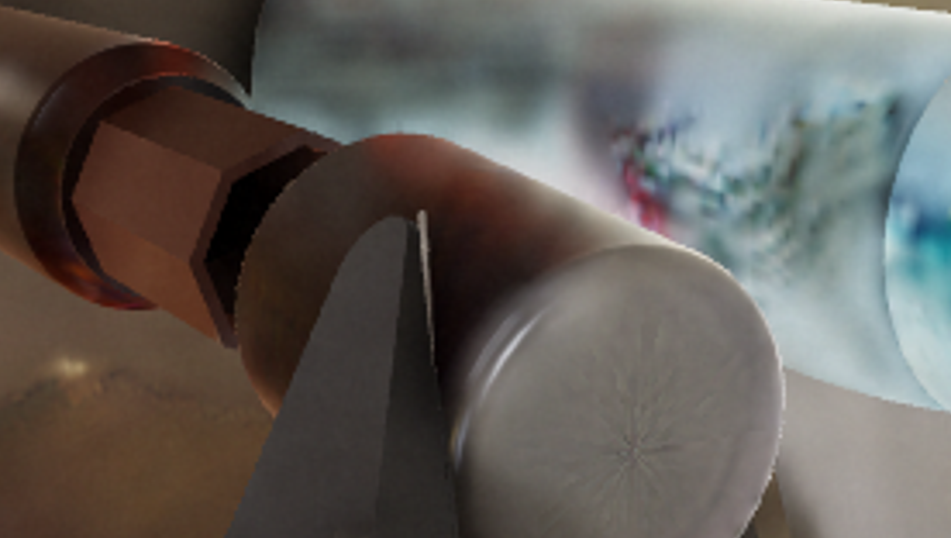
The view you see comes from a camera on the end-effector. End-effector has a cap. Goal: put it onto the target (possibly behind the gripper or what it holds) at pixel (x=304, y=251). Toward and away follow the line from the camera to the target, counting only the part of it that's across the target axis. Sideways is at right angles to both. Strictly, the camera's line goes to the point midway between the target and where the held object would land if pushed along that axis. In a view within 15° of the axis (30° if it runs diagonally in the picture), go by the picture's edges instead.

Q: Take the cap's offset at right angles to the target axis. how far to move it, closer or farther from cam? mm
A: farther, 3 mm
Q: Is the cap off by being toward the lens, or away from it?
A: Toward the lens, 3 mm.
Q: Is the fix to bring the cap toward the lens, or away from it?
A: Away from the lens, 3 mm.
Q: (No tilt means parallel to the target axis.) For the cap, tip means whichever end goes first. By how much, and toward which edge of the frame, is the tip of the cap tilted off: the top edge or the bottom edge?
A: 4° toward the top edge
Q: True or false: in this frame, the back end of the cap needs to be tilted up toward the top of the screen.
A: True
